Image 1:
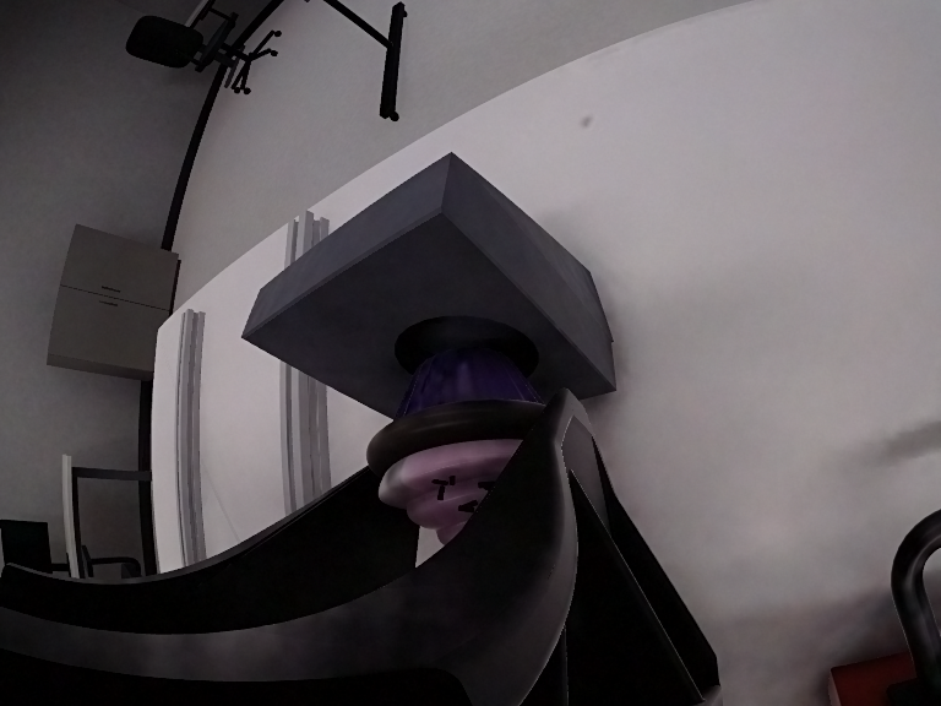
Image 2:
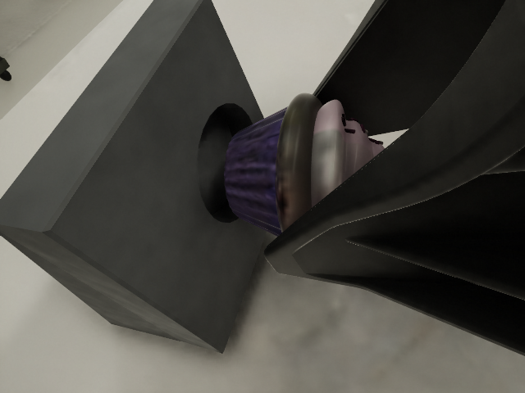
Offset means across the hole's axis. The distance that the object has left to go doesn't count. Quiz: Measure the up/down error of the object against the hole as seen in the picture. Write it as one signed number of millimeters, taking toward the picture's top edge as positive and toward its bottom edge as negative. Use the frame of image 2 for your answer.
-3.7 mm
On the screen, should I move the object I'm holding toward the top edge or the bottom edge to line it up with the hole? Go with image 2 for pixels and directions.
top
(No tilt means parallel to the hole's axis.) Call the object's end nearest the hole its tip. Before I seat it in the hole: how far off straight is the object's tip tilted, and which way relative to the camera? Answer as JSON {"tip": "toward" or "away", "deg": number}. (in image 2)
{"tip": "toward", "deg": 10}
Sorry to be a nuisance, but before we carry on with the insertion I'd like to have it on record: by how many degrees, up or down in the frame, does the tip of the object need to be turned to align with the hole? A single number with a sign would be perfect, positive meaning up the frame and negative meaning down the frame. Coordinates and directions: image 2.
+3°
